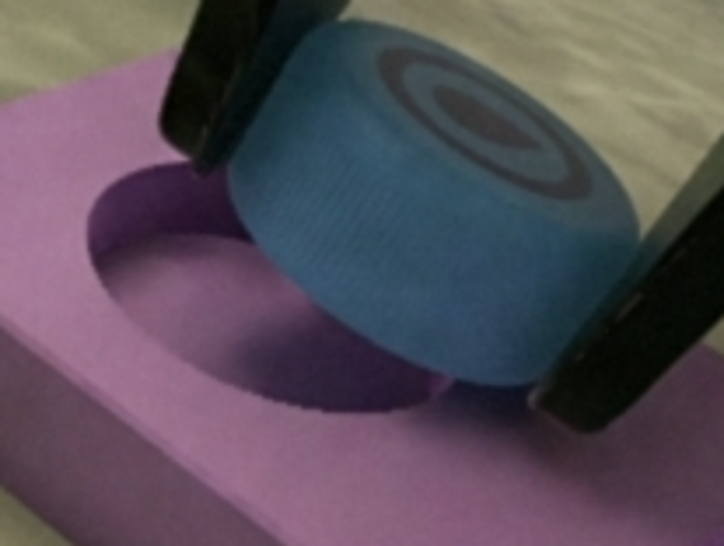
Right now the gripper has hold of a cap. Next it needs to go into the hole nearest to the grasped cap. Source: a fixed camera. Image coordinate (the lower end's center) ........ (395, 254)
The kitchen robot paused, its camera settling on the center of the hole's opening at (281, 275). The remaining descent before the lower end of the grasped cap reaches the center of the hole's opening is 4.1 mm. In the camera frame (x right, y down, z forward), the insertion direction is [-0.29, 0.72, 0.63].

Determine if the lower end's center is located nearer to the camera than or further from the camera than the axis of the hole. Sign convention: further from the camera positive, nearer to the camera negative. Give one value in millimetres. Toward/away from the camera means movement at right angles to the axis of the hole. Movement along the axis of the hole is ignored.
4.1

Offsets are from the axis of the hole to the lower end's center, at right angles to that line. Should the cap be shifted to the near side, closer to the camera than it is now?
Yes
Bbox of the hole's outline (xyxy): [86, 161, 468, 413]
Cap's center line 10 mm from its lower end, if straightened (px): (441, 157)
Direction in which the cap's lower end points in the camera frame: [-0.45, 0.70, 0.56]
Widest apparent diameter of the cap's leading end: 380 px
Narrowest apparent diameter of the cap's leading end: 154 px
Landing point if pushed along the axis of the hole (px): (378, 291)
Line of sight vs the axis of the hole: 58.0°

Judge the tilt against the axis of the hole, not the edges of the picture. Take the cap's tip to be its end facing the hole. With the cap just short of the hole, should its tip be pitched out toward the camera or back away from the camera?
Back away from the camera

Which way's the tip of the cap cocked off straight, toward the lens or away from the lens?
Toward
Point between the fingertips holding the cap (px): (424, 217)
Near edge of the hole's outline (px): (227, 384)
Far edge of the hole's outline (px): (325, 189)
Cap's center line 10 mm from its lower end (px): (458, 161)
